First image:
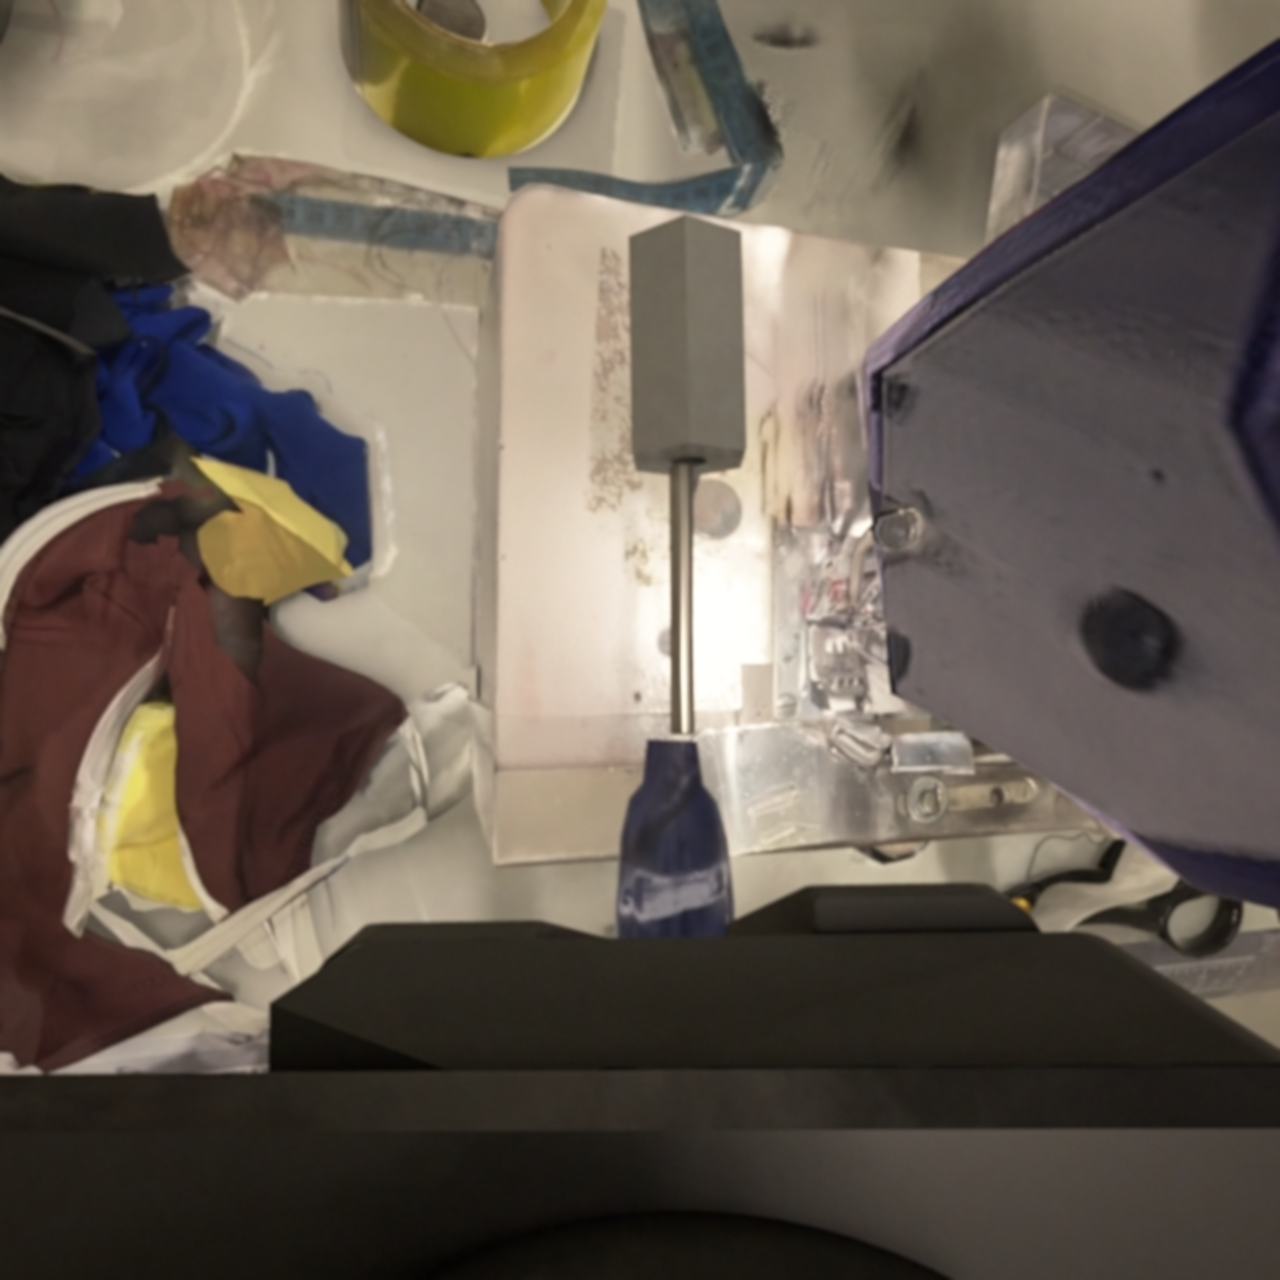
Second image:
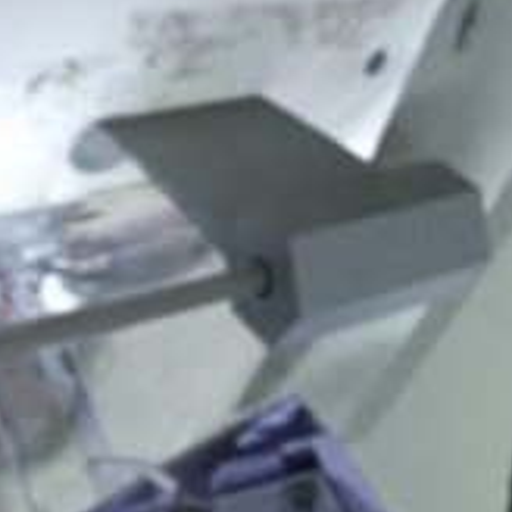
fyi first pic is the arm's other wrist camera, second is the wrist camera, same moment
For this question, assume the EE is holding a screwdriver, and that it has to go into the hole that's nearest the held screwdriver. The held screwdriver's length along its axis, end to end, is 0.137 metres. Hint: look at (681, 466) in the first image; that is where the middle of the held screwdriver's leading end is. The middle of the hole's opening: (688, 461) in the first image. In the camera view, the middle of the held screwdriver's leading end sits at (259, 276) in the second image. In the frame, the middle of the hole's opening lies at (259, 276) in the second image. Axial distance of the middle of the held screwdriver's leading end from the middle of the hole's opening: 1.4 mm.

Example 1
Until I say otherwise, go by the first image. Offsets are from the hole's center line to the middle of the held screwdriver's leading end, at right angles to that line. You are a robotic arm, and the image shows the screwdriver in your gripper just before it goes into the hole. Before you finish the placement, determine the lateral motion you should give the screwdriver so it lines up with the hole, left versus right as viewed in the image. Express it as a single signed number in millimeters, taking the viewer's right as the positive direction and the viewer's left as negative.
+1.5 mm
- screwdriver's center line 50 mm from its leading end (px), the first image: (685, 723)
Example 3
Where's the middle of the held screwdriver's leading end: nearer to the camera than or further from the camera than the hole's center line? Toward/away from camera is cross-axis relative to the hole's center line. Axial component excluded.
nearer
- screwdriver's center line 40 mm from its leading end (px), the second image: (38, 335)
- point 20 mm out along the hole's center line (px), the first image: (690, 562)
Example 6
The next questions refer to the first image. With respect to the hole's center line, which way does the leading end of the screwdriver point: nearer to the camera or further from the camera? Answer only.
further
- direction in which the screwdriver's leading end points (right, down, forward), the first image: [-0.01, -0.99, 0.10]
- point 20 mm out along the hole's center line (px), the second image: (153, 302)
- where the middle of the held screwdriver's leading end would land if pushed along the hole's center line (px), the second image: (266, 274)
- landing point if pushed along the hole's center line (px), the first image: (681, 459)
